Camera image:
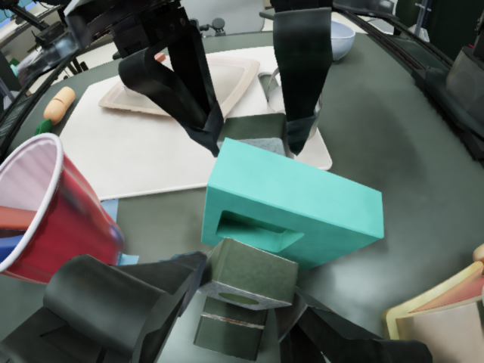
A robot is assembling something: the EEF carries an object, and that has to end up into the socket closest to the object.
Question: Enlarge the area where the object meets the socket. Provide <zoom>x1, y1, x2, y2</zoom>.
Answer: <zoom>130, 173, 320, 363</zoom>
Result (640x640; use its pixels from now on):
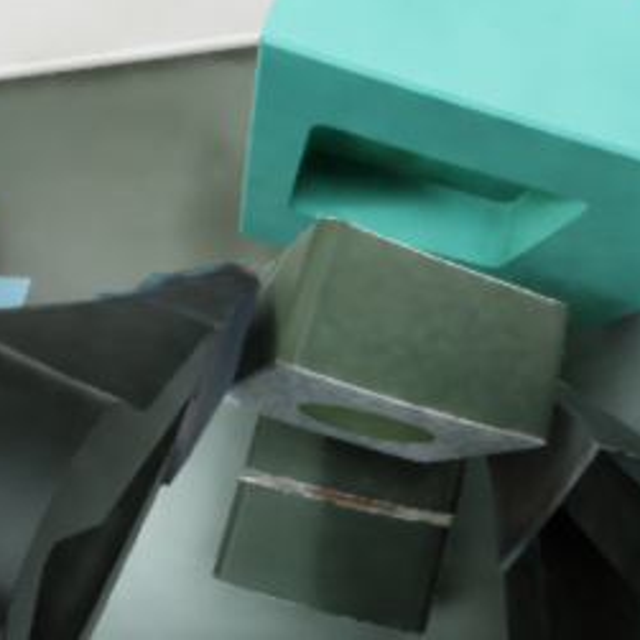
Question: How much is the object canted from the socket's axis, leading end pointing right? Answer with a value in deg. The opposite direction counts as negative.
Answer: 0
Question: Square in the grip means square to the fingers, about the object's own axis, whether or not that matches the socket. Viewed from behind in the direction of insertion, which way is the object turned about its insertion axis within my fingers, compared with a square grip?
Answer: Clockwise
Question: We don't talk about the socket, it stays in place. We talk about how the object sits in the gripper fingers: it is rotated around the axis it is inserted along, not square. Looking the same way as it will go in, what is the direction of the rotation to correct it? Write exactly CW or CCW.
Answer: CCW
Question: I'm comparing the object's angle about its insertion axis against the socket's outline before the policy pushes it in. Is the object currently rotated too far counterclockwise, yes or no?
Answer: No.
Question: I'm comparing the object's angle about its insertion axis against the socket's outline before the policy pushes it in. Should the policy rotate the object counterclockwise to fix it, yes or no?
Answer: Yes.
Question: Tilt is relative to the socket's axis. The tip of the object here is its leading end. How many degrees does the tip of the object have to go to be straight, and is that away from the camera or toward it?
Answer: 7°, toward the camera
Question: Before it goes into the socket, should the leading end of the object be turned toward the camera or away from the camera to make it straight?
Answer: toward
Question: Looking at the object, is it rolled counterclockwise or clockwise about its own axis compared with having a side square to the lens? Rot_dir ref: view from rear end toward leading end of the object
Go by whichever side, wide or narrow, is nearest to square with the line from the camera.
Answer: Clockwise
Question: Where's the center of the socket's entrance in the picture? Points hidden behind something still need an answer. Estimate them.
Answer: (421, 209)
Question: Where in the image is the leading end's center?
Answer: (398, 289)
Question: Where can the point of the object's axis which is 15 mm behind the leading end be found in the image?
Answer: (375, 384)
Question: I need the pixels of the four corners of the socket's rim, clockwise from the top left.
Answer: (312, 120), (594, 204), (497, 269), (286, 208)
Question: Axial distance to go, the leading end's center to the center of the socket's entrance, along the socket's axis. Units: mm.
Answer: 13 mm
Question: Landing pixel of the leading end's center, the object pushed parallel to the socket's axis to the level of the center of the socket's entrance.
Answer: (418, 208)
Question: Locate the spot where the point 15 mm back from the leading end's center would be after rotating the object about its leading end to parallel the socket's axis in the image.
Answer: (374, 386)
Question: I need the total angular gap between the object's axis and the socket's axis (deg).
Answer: 7
